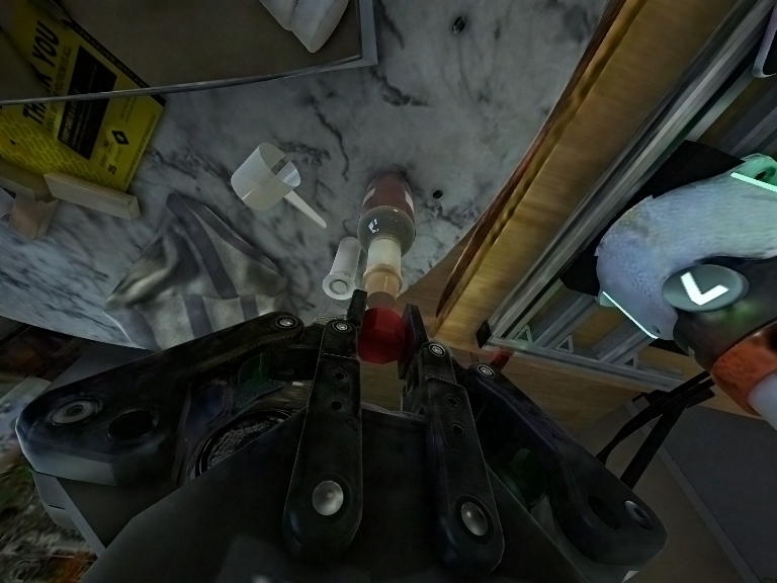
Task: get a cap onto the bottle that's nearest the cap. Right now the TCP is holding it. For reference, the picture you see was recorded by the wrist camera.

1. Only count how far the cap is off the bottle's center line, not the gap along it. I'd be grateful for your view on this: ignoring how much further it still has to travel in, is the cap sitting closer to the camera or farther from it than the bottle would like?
closer

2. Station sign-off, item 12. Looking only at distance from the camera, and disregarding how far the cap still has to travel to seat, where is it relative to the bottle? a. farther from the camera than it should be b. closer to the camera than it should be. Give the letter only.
b

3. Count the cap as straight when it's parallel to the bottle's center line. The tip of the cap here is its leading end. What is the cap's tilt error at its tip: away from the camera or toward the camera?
The tip is off by 4° away from the camera.
